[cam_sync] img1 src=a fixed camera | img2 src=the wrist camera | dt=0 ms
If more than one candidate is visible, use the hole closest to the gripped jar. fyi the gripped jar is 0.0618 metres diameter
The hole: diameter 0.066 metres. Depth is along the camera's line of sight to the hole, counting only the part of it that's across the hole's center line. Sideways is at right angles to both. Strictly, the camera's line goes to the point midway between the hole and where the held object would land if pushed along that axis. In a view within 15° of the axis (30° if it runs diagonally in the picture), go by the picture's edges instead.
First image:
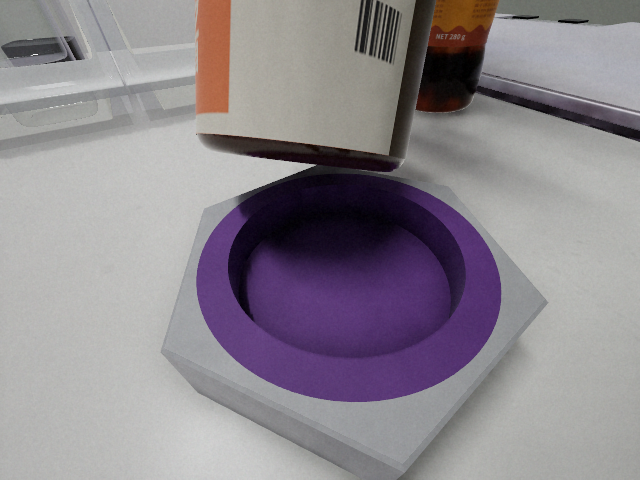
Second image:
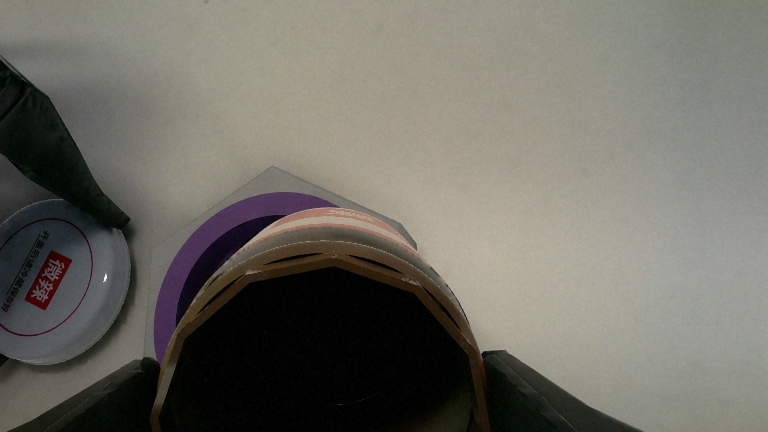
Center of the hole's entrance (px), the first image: [343, 245]
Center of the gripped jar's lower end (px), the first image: [302, 162]
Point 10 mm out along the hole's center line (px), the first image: [345, 218]
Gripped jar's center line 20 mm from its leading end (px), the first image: [309, 92]
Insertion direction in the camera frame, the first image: [0.02, 0.73, 0.68]
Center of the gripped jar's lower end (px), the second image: [329, 311]
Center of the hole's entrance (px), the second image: [268, 312]
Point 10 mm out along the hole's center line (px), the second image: [255, 306]
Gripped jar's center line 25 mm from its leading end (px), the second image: [328, 330]
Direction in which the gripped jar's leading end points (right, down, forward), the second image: [-0.06, -0.07, 1.00]
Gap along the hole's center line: 14.7 mm
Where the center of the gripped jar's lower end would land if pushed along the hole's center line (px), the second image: [344, 320]
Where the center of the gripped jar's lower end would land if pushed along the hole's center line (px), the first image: [305, 200]
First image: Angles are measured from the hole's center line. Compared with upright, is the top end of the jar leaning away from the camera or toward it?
away
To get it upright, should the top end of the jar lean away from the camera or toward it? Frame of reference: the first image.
toward
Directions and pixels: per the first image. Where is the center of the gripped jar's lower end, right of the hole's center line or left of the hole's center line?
Left
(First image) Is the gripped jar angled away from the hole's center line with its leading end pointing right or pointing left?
Left
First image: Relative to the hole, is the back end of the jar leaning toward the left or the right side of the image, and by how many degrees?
Toward the right side, 7.8 degrees
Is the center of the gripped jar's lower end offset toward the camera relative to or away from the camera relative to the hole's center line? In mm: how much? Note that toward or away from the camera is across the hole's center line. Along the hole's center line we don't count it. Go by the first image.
23.0 mm away
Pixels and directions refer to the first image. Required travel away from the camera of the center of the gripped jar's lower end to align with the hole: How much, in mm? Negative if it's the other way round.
-23.0
